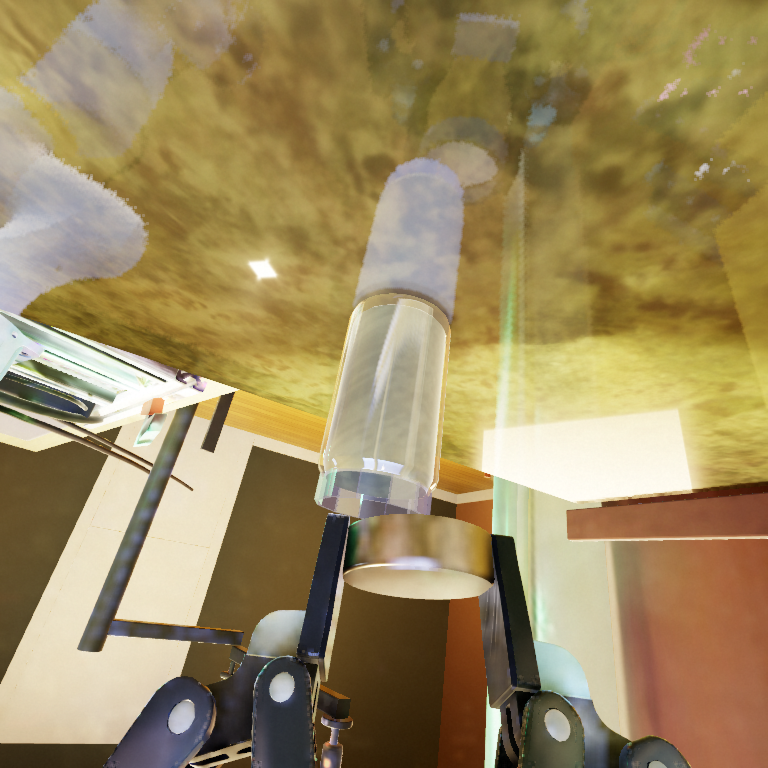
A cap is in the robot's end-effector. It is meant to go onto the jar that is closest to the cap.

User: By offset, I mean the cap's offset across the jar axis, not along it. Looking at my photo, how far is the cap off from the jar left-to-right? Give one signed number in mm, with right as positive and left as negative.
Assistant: +16 mm
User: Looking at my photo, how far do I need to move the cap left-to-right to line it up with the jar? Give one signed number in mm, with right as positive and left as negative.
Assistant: -16 mm
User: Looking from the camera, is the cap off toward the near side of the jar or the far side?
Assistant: Near side
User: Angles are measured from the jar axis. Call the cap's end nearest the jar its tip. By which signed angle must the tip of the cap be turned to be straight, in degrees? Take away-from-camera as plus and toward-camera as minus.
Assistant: -11°
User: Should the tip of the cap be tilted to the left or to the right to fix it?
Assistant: The tip should be tilted to the right.
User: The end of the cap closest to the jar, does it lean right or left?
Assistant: It leans left.
